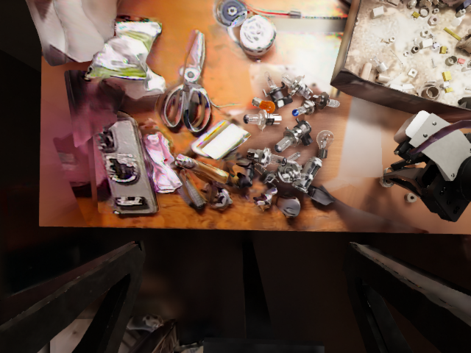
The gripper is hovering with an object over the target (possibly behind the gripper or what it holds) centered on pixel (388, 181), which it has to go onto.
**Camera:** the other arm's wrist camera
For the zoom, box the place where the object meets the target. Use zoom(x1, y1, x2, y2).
zoom(330, 130, 430, 230)
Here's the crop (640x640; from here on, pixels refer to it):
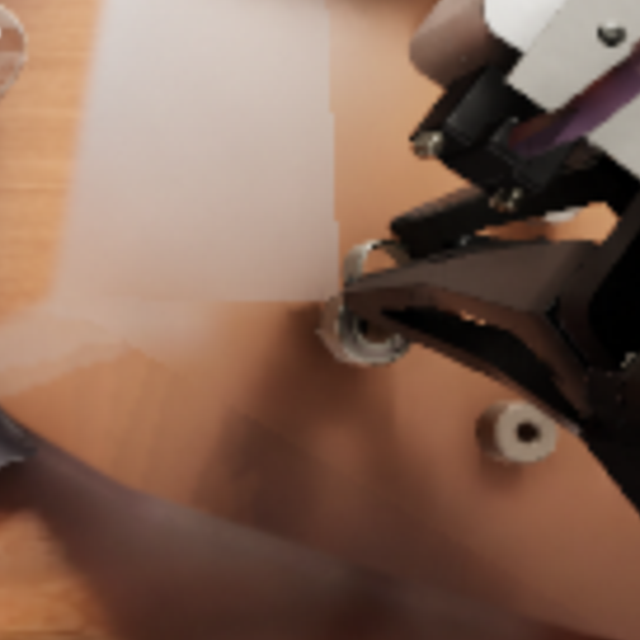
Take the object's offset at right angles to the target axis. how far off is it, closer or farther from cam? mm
closer, 2.2 mm
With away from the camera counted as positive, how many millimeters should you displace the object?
2.2 mm
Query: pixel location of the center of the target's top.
(377, 326)
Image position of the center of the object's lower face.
(372, 274)
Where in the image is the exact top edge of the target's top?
(374, 286)
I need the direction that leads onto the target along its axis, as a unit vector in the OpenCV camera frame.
[0.02, 0.05, 1.00]
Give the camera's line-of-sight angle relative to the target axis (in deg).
34.9°
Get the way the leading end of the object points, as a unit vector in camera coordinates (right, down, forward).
[0.00, 0.12, 0.99]
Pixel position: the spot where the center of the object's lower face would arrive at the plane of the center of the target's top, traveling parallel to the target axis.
(364, 274)
